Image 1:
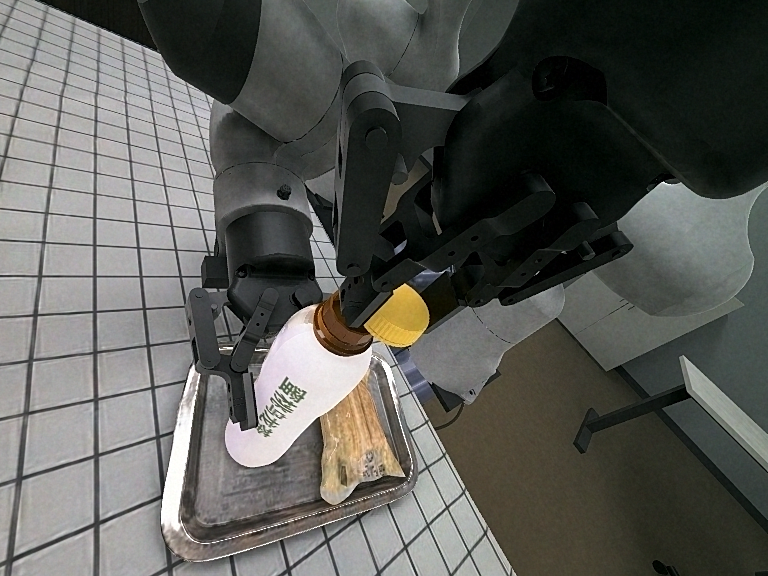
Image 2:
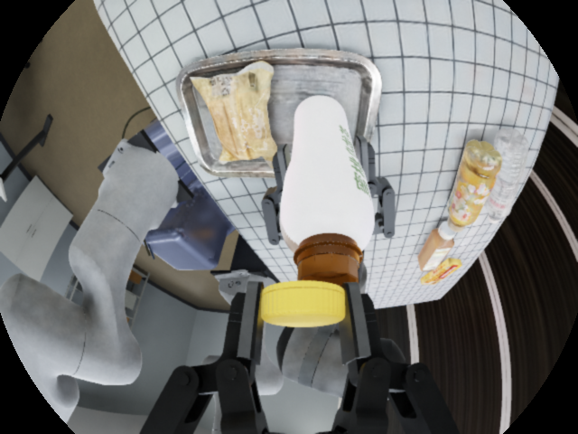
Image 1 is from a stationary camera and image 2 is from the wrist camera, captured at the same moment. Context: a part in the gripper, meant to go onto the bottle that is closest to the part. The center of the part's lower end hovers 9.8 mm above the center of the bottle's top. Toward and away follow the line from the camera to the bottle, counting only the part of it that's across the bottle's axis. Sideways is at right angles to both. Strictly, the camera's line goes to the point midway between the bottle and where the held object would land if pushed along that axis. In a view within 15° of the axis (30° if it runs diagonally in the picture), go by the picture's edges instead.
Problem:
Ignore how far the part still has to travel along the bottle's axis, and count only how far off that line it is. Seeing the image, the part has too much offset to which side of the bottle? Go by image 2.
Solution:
The left

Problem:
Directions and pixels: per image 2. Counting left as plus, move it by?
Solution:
-12.8 mm

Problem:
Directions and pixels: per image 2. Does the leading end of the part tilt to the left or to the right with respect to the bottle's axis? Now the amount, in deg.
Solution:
3° left

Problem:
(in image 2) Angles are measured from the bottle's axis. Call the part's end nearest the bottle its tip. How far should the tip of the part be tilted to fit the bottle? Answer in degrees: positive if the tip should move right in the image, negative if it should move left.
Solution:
+3°

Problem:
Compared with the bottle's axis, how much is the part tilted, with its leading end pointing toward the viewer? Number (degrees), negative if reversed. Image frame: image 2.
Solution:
2

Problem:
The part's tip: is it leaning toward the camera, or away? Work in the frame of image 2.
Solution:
toward

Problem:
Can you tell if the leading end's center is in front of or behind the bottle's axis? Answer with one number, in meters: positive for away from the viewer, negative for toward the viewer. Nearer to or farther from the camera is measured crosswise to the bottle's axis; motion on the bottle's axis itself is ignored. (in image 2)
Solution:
-0.0111

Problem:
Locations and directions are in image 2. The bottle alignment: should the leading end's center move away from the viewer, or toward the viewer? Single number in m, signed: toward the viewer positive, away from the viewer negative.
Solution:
-0.0111
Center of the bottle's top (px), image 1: (356, 310)
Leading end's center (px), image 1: (388, 317)
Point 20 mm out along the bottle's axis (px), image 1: (373, 288)
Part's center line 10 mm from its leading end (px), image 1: (397, 306)
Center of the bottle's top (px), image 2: (328, 284)
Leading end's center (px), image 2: (303, 294)
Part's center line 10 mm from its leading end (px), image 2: (303, 314)
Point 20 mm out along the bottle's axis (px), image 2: (327, 319)
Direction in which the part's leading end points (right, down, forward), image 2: [0.03, -0.79, 0.61]
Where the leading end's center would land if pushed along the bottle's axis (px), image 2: (304, 275)
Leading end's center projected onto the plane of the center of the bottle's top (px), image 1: (380, 327)
